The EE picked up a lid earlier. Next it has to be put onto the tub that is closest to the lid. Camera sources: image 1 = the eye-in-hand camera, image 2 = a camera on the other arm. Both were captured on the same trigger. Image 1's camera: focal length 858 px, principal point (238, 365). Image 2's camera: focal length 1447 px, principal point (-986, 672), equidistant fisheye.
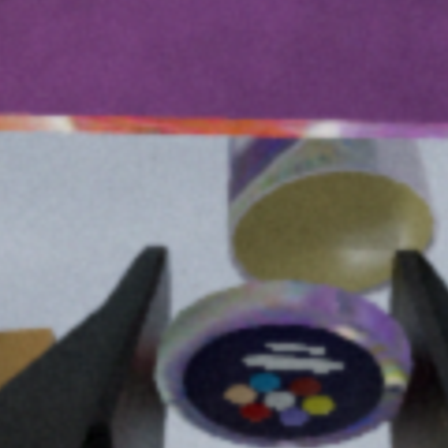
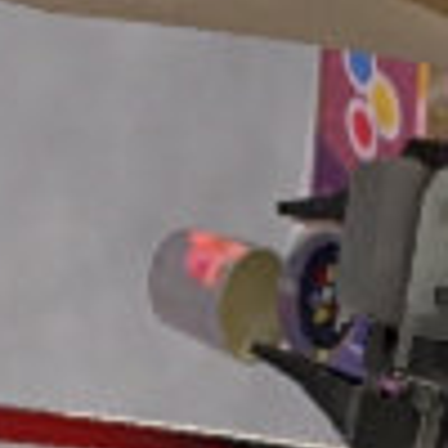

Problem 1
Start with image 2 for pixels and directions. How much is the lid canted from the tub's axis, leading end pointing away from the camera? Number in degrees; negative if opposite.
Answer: -4
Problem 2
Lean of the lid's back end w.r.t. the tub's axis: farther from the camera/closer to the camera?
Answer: Farther
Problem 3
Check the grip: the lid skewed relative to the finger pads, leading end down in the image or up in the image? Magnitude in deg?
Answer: Unclear from this view: somewhere between 42 deg up and 11 deg down. I'd look again from closer, or from another side.
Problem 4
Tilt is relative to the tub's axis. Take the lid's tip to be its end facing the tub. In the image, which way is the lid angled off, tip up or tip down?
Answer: Tip down
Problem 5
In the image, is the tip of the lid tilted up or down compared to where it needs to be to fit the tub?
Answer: down
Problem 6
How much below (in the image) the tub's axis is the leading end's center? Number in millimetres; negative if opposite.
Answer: -11.9
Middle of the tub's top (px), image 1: (332, 243)
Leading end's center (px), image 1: (283, 363)
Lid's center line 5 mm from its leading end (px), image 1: (283, 385)
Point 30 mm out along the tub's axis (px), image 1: (347, 366)
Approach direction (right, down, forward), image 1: [-0.03, -0.85, 0.52]
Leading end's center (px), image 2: (317, 294)
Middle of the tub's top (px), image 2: (258, 307)
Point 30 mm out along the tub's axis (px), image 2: (312, 328)
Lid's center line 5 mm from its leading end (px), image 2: (327, 296)
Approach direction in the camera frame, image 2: [0.04, -0.43, 0.90]
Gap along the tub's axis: 28.8 mm
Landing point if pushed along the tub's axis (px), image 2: (264, 274)
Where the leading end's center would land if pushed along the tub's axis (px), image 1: (275, 245)
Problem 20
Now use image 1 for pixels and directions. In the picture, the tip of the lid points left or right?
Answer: right
